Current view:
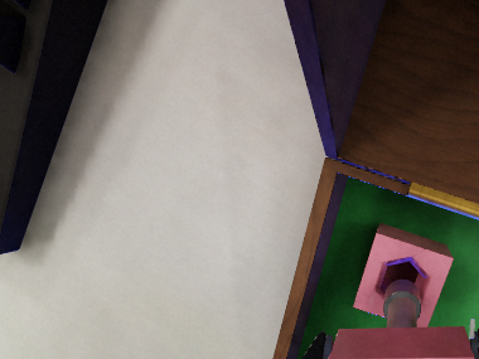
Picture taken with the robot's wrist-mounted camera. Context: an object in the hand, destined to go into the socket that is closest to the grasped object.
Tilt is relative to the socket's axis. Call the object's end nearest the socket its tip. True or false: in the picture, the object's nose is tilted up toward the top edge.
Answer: True

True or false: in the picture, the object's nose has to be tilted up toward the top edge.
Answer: False

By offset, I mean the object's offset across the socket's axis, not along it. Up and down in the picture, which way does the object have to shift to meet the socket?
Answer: Up
